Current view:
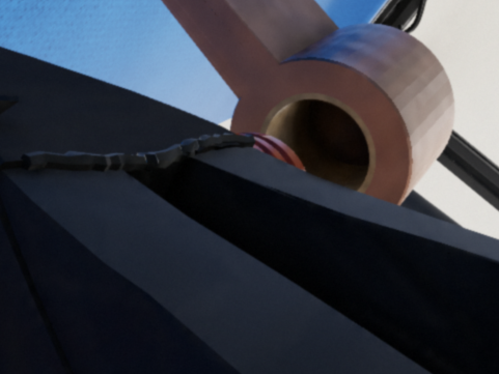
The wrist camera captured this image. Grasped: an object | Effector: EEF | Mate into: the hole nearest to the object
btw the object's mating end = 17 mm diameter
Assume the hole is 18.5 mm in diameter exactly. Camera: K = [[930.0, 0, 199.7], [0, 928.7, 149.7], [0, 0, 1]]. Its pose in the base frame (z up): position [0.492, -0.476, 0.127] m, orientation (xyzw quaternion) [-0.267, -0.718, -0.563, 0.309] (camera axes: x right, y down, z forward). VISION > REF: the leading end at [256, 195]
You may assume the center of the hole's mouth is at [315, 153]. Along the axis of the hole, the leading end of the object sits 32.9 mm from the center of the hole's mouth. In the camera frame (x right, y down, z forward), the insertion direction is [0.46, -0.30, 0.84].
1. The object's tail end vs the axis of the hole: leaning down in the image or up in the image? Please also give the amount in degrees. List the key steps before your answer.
Leading end at [256, 195]
10 mm back along its center line: [218, 203]
If it were straight, that would be at [223, 222]
The difference has a component of 17.7 px up in the image
At about 7.4 px/mm, that's 17.7 / 7.4 = 2.4 mm
Its tail end leans asin(2.4 / 10) = 14° that way, so its leading end points down in the image
Answer: 14 deg up

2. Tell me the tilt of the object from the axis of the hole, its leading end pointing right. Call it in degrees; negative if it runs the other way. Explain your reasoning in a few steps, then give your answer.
Leading end at [256, 195]
10 mm back along its center line: [218, 203]
If it were straight, that would be at [223, 222]
The difference has a component of 6.6 px left
At about 7.41 px/mm, that's 6.6 / 7.41 = 0.9 mm
Its tail end leans asin(0.9 / 10) = 5° that way, so its leading end points right
Answer: 5

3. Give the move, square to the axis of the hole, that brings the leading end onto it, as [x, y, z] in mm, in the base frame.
[5.0, 4.2, -0.3]

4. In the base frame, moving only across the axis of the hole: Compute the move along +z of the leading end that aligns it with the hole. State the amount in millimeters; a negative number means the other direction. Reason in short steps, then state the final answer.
Move right ≈ -3.8 mm, along [-0.42, -0.35, 0.84]
Move down in the image ≈ 5.3 mm, along [0.64, 0.54, 0.55]
z: -3.8 × 0.84 + 5.3 × 0.55 = -0.3 mm
Answer: -0.3

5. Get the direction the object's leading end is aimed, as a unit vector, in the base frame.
[-0.51, 0.84, 0.21]

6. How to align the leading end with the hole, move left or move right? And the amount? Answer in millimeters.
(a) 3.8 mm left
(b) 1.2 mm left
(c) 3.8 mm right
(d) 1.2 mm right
a

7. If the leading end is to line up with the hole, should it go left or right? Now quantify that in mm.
3.8 mm left

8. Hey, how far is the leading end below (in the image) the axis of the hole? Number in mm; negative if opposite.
-5.3

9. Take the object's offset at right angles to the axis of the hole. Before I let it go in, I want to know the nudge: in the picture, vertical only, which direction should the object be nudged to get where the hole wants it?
Down

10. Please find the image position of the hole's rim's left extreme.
[264, 144]

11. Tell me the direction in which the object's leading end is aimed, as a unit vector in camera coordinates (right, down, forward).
[0.52, -0.05, 0.85]

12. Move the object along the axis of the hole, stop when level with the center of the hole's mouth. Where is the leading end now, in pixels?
[338, 126]

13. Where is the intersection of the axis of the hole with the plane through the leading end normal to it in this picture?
[230, 226]
